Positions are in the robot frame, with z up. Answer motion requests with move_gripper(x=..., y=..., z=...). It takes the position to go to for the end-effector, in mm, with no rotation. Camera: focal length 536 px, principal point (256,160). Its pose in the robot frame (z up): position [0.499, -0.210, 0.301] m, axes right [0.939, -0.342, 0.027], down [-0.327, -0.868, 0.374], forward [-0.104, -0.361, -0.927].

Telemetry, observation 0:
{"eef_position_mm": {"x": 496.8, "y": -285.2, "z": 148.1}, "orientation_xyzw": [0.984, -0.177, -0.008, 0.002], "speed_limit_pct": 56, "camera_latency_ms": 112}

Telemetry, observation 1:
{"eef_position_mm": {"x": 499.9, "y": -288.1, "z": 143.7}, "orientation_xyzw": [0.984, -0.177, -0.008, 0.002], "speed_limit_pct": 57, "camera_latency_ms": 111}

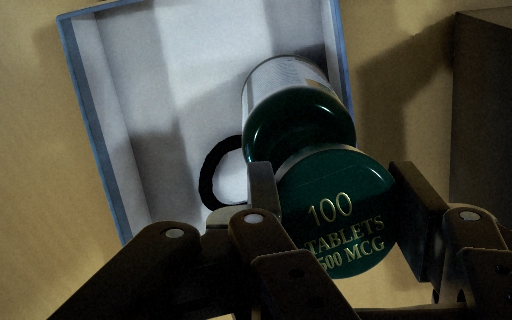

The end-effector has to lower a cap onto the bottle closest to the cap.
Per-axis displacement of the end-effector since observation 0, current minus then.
{"x": 3.1, "y": -2.9, "z": -4.4}
